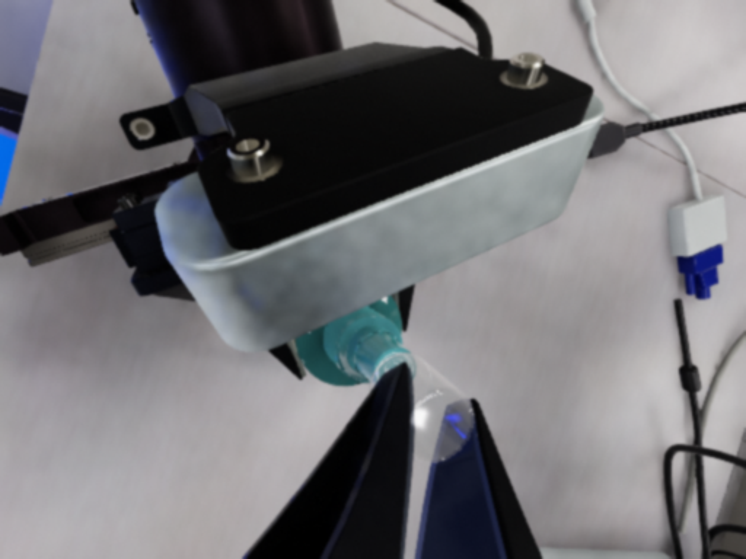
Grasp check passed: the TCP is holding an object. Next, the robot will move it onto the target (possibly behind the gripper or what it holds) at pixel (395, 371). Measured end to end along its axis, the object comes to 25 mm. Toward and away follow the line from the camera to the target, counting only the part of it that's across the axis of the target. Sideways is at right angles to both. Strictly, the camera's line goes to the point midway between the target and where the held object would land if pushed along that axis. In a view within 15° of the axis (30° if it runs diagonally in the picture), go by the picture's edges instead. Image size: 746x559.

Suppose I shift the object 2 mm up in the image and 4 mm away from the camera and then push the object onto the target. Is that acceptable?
Not yet. That move goes the wrong way. Move the object 2 mm up in the image and 4 mm toward the camera. Then guide it straight on.

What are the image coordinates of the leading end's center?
(401, 385)

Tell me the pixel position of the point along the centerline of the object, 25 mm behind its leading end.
(440, 426)

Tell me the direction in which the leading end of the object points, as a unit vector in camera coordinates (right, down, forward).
[-0.30, -0.13, 0.94]

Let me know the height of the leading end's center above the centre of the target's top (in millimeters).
2 mm

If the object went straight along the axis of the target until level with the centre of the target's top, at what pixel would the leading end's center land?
(399, 383)
